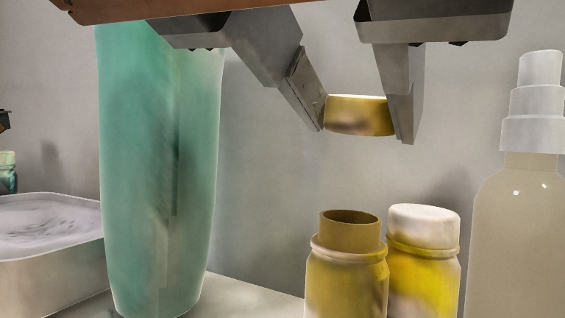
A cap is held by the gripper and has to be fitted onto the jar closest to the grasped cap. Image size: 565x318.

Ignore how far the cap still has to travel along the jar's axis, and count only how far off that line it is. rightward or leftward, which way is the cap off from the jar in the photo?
rightward

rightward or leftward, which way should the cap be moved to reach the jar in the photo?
leftward

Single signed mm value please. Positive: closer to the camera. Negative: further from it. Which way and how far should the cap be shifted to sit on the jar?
5.1

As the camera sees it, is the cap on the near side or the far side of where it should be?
the far side

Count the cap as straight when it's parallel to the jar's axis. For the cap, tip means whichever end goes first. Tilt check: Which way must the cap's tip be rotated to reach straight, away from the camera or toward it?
The tip must be rotated 10° toward the camera.

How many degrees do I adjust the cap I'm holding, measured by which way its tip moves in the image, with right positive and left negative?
2°

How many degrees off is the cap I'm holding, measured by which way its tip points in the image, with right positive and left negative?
-2°
